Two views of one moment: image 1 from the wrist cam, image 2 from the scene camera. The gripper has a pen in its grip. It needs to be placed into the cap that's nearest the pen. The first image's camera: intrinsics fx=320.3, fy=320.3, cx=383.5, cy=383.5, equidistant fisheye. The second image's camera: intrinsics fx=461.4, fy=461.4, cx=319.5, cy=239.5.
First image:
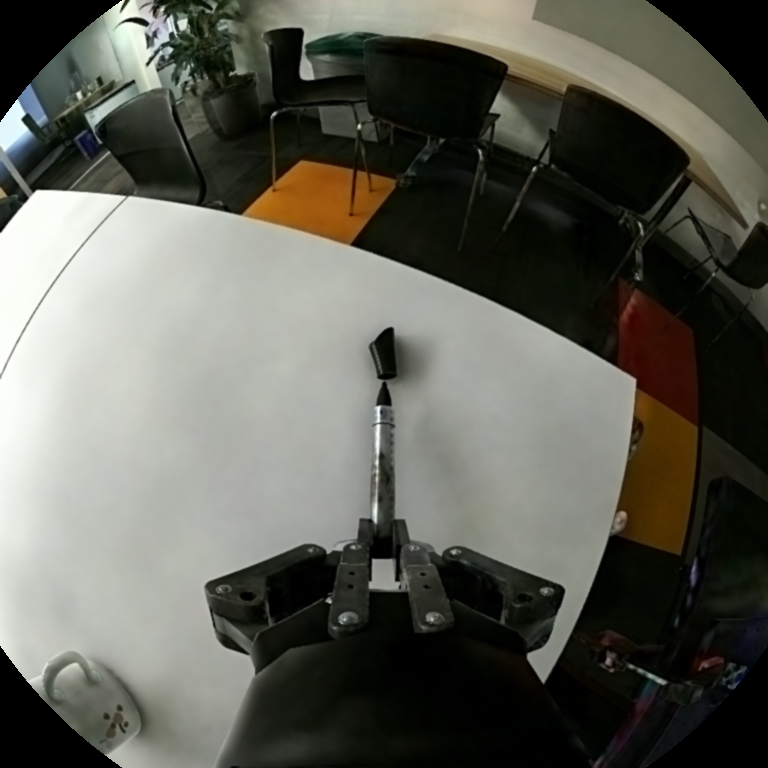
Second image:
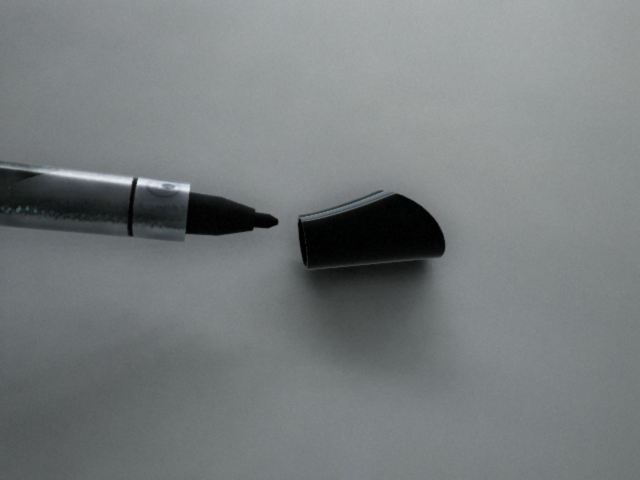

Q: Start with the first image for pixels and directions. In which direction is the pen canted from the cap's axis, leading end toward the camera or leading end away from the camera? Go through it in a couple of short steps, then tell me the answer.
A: If it were straight, the pen would be seen about 70° from end-on
It's seen about 57° from end-on
Its tail end leans 70 - 57 = 13° toward the camera, so its leading end points away from the camera
Final answer: Away

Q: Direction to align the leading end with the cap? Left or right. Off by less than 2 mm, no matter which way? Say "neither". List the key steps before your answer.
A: Leading end at [384, 381], cap at [387, 376]
Gap along the axis ≈ 6.2 mm
Pushed straight in, it lands at [383, 373]
Its miss has a component of 3.8 px left
Scale that way ≈ 1.36 px/mm
Offset = 3.8 / 1.36 = 2.8 mm
Final answer: Right

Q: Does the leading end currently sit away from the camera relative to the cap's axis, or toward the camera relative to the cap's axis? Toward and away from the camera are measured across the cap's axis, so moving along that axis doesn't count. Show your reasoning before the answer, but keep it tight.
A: The first image: leading end at [384, 381], cap at [387, 376]
The second image: leading end at [278, 222], cap at [302, 242]
Let g be the gap along the axis, d the offset away from the first image's camera, and s the offset to the right in the first image
s ≈ -2.8 mm
In the first image it looks 3.3 mm out along the axis: 0.94 g + 0.35 d = 3.3
In the second image it looks -6.3 mm across the axis (down is positive): 0.57 d + 0.82 s = -6.3
Solving: g = 6.1 mm, d = -7.0 mm
Final answer: Toward
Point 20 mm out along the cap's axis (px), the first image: [390, 401]
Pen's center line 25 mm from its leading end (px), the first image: [383, 412]
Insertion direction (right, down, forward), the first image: [-0.11, -0.94, 0.33]
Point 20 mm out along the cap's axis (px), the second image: [231, 252]
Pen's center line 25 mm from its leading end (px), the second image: [182, 212]
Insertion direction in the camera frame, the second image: [0.98, -0.13, 0.15]
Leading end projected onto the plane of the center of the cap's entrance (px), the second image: [301, 219]

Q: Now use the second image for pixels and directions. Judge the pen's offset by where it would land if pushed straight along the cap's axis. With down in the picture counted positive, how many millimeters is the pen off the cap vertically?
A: -6.4 mm

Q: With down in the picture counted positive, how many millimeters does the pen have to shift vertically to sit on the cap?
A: 6.4 mm
